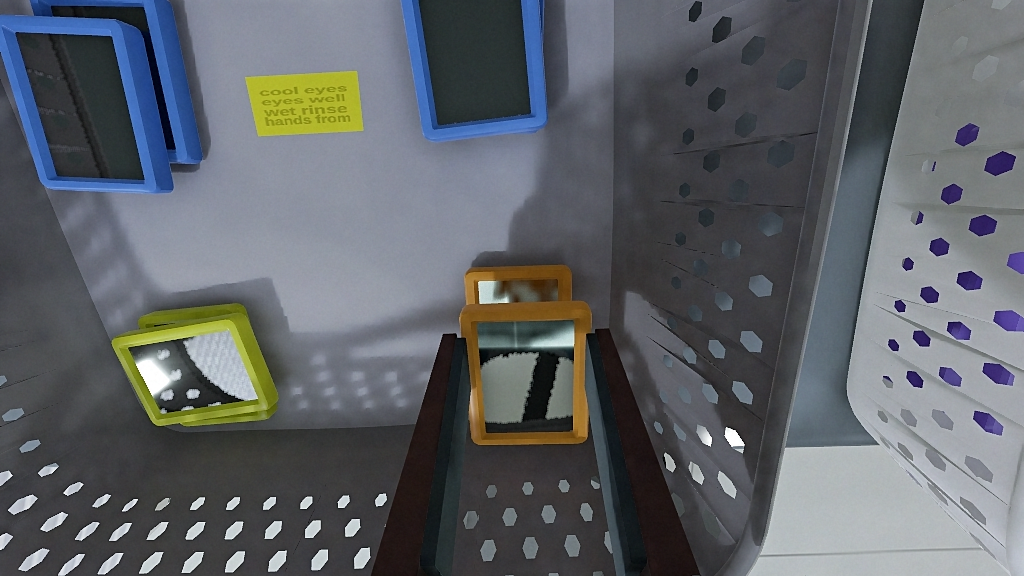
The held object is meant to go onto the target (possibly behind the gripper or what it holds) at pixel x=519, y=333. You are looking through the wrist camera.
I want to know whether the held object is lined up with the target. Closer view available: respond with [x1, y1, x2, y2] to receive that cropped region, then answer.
[370, 210, 660, 500]
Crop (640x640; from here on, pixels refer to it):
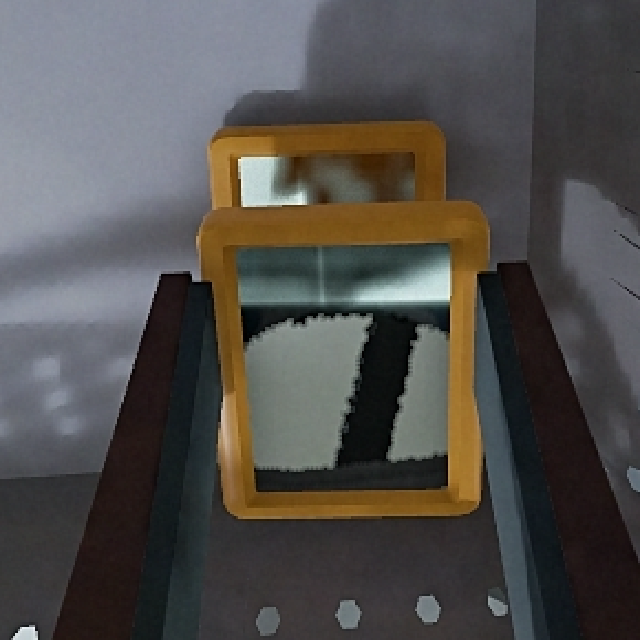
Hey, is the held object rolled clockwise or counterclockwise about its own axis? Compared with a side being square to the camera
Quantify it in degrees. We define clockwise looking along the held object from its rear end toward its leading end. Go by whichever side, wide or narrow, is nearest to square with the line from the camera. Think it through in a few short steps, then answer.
Across its leading end, its midline runs from (216, 358) to (478, 351)
Square to the camera, that would run from (216, 357) to (478, 353)
So it's rolled about 1° counterclockwise
Answer: counterclockwise, 1 deg
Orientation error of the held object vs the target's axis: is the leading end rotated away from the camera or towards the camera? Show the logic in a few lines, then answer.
If it were straight, the held object would be seen about 29° from end-on
It's seen about 33° from end-on
Its rear end leans 33 - 29 = 4° away from the camera, so its leading end points towards the camera
Answer: towards
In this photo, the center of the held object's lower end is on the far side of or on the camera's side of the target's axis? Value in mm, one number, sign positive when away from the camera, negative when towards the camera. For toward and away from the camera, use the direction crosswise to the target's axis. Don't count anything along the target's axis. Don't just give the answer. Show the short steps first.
Leading end at (346, 355), target at (330, 273)
Gap along the axis ≈ 20.8 mm
Pushed straight on, it lands at (343, 298)
Its miss has a component of 25.9 px away from the camera
Scale that way ≈ 5.05 px/mm
Offset = 25.9 / 5.05 = 5.1 mm
Answer: +5.1
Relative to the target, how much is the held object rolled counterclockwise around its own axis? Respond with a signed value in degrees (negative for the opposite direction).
0
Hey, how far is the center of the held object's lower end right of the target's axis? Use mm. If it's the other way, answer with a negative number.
+2.1
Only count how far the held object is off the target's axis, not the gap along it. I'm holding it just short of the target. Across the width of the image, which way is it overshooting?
To the right.
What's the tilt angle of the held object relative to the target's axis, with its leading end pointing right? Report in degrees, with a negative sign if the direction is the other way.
+1
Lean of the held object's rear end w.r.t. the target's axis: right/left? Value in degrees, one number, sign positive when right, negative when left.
-1
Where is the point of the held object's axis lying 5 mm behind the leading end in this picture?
(347, 373)
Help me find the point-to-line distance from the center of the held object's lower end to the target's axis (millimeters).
5.5 mm
